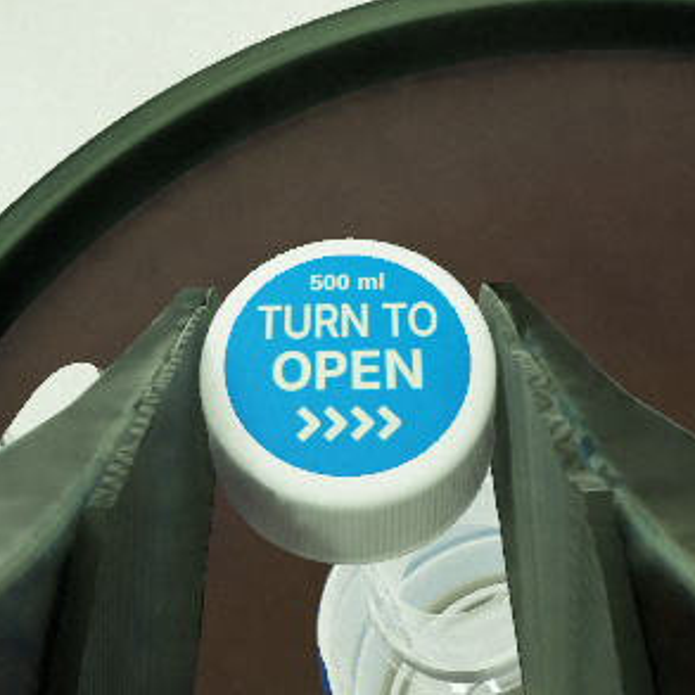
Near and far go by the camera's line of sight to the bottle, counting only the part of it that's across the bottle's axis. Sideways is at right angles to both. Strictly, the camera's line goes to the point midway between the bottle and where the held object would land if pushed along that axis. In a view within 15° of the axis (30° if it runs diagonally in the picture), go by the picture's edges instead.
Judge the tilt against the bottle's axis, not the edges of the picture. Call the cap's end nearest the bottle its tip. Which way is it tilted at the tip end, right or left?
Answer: left
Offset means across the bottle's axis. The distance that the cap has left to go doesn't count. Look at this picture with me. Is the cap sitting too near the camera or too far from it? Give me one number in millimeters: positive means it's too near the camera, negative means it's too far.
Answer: +4 mm
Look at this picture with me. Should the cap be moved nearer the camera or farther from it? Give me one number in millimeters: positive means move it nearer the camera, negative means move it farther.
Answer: -4 mm
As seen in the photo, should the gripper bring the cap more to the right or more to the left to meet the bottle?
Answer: It should bring it more to the right.
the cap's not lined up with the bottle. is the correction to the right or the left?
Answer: to the right
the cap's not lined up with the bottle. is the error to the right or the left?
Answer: to the left
